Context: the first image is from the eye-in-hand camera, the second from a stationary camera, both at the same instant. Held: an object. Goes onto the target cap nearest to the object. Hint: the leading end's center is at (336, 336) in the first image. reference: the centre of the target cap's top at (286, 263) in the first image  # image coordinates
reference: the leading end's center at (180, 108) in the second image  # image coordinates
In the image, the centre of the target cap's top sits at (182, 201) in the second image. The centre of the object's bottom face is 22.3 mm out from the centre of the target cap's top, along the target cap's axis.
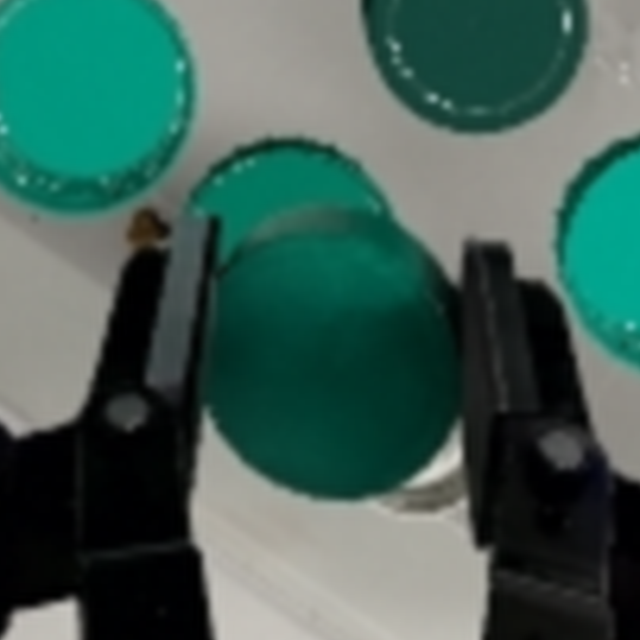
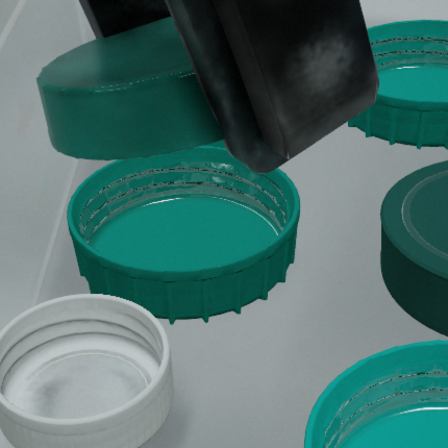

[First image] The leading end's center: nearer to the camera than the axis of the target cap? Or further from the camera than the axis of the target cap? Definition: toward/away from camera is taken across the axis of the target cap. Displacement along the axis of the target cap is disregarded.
further

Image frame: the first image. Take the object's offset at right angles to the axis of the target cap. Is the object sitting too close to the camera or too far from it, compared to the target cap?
Too far

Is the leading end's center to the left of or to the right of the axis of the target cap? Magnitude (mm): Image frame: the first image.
right, 6.7 mm

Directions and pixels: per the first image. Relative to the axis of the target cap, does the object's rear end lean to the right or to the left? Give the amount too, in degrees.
left, 14°
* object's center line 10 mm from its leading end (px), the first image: (325, 366)
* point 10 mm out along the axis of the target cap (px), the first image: (288, 286)
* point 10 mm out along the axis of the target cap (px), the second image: (178, 152)
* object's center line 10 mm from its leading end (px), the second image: (166, 45)
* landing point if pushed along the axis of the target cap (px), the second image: (188, 226)
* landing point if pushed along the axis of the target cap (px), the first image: (327, 281)

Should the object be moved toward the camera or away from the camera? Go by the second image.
away from the camera

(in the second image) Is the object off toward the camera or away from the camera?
toward the camera

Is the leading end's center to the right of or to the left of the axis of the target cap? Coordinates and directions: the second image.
right

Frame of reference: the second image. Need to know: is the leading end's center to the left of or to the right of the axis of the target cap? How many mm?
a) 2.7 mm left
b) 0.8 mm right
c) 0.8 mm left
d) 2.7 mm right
b
